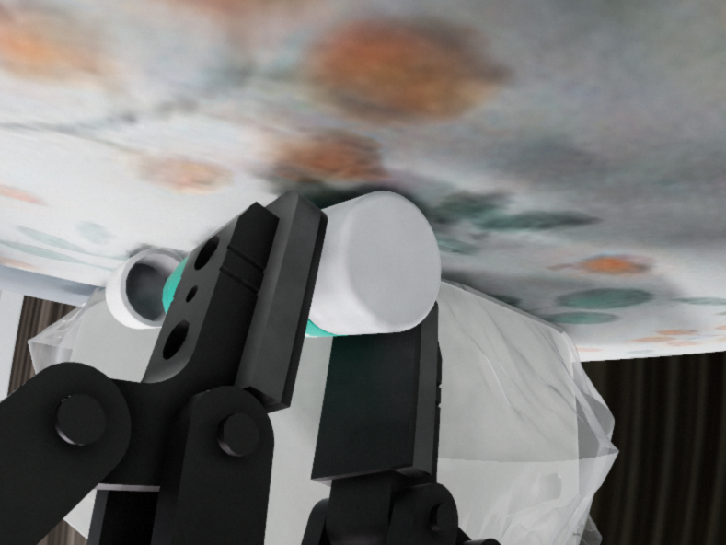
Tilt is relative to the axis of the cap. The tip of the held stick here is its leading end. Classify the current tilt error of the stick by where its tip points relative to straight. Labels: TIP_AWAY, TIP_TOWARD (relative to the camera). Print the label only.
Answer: TIP_TOWARD
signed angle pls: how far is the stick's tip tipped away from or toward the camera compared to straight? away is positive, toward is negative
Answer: -5°
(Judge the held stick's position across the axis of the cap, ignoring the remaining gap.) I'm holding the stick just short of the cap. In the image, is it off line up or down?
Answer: down
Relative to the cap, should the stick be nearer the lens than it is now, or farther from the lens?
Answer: Nearer
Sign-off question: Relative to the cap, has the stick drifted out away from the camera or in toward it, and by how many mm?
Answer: Out away from the camera, 5 mm
